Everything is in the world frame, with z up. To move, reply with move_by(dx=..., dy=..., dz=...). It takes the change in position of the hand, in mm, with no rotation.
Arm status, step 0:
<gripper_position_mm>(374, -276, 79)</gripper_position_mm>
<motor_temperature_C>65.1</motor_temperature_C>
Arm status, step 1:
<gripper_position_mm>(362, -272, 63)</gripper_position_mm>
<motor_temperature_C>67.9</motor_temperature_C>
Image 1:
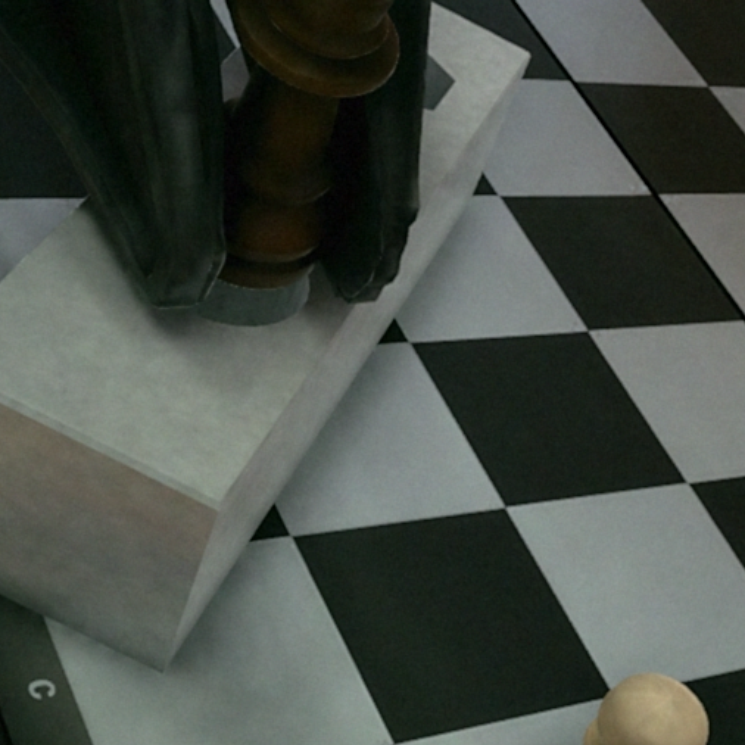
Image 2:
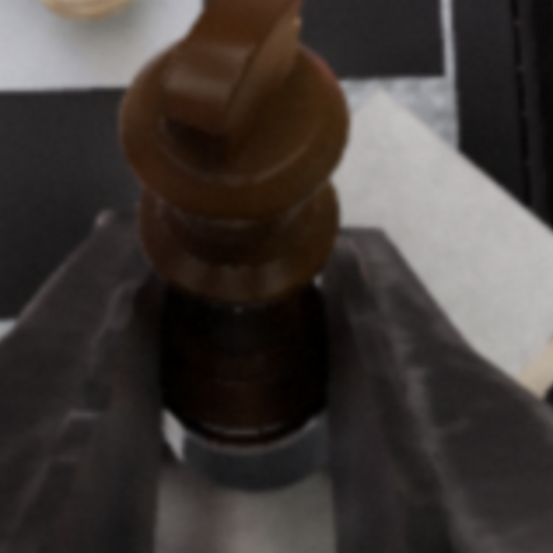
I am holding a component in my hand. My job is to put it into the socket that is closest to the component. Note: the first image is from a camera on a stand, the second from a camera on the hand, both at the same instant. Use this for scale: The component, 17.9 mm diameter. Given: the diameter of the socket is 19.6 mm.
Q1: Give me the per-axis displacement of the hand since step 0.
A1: (-12, 4, -16)

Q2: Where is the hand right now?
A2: (362, -272, 63)
